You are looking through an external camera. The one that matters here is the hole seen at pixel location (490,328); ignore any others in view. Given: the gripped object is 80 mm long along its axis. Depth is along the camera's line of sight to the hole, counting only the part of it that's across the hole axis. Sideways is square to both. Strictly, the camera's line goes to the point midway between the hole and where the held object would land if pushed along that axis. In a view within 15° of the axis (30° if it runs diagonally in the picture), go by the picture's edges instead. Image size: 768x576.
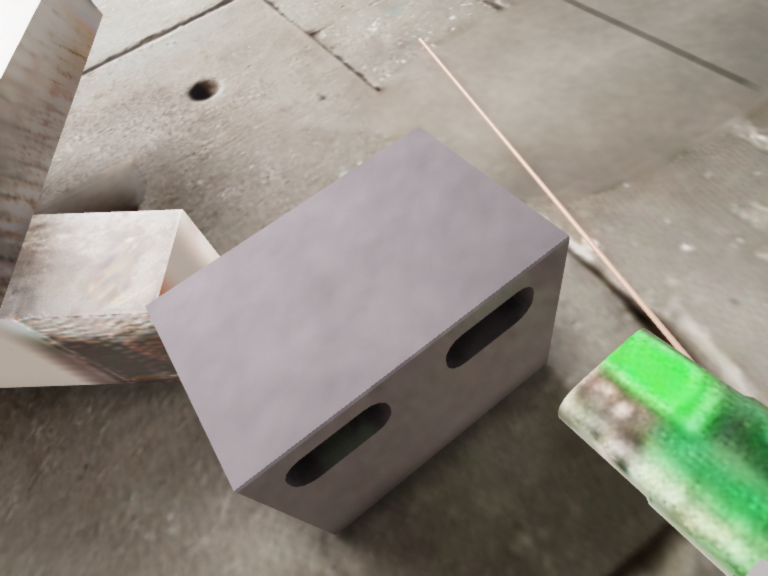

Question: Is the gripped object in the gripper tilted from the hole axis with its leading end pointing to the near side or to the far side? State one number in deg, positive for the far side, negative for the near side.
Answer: +4

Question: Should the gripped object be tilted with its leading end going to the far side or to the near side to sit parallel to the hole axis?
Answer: Near side

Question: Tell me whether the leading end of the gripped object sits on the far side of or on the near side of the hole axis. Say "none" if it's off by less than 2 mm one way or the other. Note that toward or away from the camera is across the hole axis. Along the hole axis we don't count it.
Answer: Near side

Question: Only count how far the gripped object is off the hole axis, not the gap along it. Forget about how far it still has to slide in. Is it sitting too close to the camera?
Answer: Yes

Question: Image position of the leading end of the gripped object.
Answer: [602, 373]

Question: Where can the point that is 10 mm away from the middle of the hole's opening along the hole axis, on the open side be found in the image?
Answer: [522, 359]

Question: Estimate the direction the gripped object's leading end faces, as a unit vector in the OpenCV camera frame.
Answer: [-0.57, -0.55, 0.61]

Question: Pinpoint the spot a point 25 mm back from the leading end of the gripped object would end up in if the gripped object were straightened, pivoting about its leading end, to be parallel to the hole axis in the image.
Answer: [739, 493]

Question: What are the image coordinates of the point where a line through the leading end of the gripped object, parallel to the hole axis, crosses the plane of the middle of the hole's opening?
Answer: [501, 283]
